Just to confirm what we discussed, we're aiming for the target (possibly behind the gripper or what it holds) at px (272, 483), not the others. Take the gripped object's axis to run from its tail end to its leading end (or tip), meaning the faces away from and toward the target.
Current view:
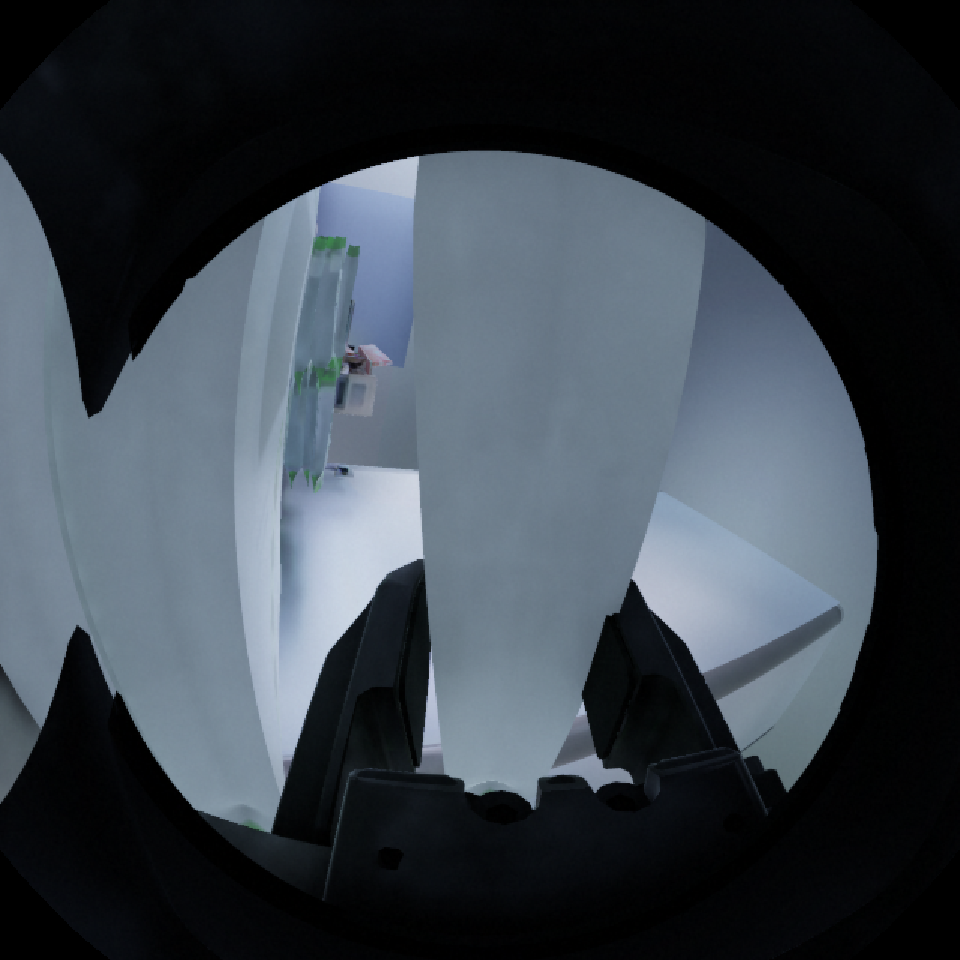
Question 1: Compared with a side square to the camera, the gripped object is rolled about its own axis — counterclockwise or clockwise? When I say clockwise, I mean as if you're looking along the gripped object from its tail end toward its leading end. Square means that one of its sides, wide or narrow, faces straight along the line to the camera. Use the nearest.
Counterclockwise
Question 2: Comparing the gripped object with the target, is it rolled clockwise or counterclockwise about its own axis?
Counterclockwise
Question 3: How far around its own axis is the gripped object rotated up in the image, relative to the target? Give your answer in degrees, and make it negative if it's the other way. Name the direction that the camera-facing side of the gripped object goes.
-9
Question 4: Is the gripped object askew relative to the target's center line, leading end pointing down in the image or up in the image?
Down
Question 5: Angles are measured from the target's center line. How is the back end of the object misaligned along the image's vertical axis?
Tilted up
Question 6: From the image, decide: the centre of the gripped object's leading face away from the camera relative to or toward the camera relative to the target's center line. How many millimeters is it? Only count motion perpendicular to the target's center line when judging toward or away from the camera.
Hard to tell from this view: probably between 11.0 mm toward and 17.0 mm away. I'd look again from closer, or from another side.
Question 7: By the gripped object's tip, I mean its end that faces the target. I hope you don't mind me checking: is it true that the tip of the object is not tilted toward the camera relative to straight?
Yes
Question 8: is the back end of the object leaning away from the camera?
no
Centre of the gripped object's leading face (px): (449, 494)
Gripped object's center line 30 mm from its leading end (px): (542, 496)
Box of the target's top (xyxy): [282, 46, 327, 828]
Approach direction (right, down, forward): [-0.91, -0.07, -0.41]
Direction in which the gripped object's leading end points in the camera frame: [-1.00, -0.03, -0.01]
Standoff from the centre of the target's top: 56.1 mm
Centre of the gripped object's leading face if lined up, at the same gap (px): (442, 494)
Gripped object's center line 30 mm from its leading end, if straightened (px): (529, 499)
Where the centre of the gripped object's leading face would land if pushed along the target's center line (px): (270, 483)
